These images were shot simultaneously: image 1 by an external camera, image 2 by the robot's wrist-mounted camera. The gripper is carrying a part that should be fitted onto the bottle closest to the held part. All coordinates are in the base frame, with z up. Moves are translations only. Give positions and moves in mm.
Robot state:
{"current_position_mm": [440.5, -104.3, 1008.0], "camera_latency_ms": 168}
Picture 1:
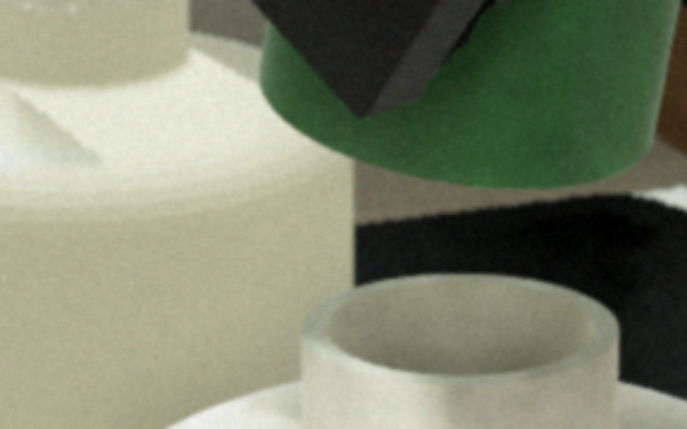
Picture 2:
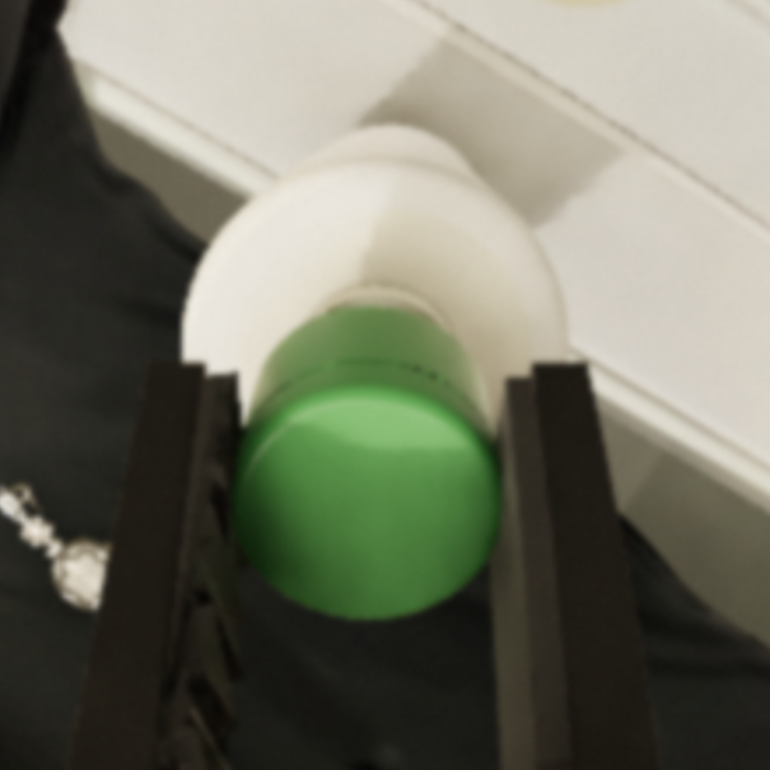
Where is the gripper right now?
[440.5, -104.3, 1008.0]
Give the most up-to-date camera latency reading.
168 ms
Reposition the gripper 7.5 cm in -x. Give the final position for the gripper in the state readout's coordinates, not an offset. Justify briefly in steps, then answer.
Now at [440.5, -104.3, 1008.0]
Move by [-75.0, 0.0, 0.0]
x: 440.5 - 75.0 = 365.5
y: -104.3 + 0.0 = -104.3
z: 1008.0 + 0.0 = 1008.0
=> [365.5, -104.3, 1008.0]
